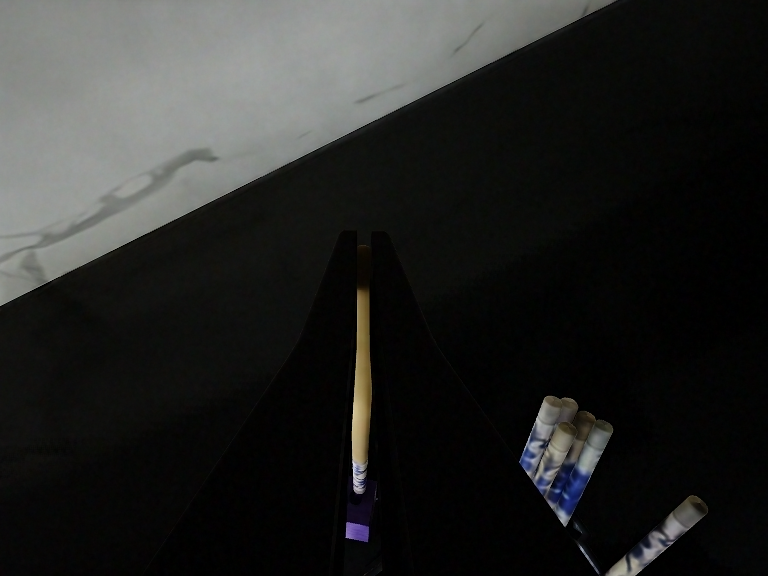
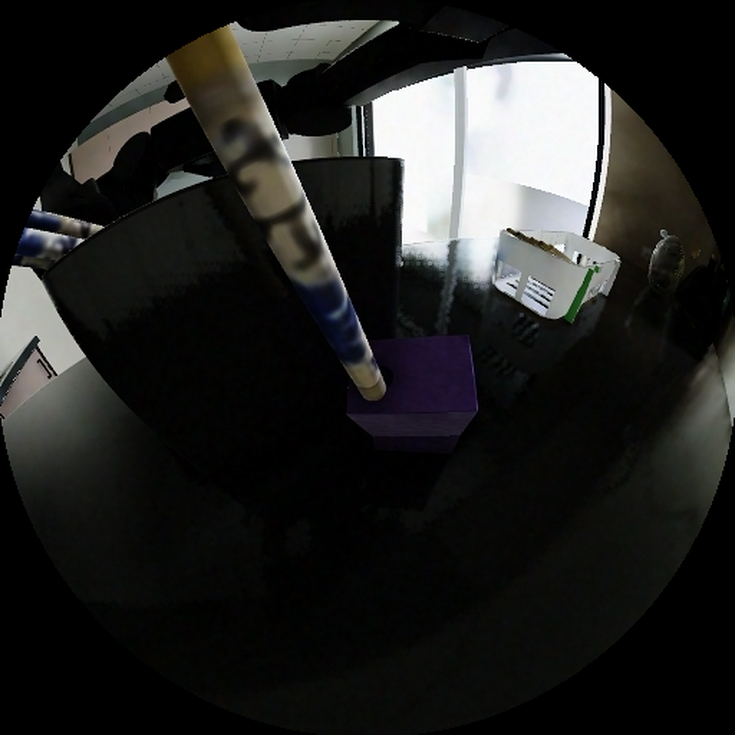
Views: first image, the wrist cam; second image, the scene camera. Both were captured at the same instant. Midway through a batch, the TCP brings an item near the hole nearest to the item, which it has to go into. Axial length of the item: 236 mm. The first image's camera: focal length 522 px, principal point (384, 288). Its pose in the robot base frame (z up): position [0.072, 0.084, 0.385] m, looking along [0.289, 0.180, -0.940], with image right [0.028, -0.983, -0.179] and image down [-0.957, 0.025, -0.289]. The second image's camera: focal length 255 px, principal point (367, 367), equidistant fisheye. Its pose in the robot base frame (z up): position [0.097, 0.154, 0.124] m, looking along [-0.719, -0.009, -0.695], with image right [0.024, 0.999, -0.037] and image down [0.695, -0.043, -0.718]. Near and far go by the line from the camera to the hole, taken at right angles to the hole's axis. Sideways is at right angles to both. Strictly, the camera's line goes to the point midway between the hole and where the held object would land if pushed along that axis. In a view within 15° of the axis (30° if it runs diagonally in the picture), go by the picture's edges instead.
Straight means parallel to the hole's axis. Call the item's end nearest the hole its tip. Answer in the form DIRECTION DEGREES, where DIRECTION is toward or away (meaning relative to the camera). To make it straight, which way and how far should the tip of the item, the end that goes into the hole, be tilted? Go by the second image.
away 5

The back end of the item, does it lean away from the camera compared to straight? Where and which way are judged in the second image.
Yes

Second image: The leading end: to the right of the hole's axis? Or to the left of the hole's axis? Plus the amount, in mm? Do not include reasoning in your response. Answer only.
Left, 3.6 mm

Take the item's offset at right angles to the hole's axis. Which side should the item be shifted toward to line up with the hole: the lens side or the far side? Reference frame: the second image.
the far side

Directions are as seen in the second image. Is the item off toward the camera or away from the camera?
toward the camera
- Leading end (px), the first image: (359, 487)
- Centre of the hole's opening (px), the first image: (355, 497)
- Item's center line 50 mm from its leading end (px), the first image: (360, 467)
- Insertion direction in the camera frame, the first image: [-0.03, 0.60, 0.80]
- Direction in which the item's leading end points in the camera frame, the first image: [-0.04, 0.53, 0.85]
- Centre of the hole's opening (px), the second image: (380, 377)
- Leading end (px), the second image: (374, 391)
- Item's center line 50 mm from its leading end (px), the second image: (300, 248)
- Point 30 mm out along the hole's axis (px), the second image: (356, 323)
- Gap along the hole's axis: 2.5 mm
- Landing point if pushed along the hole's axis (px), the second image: (375, 393)
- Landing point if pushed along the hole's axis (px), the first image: (359, 489)

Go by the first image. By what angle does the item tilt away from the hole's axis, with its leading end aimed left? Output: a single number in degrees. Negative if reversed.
0
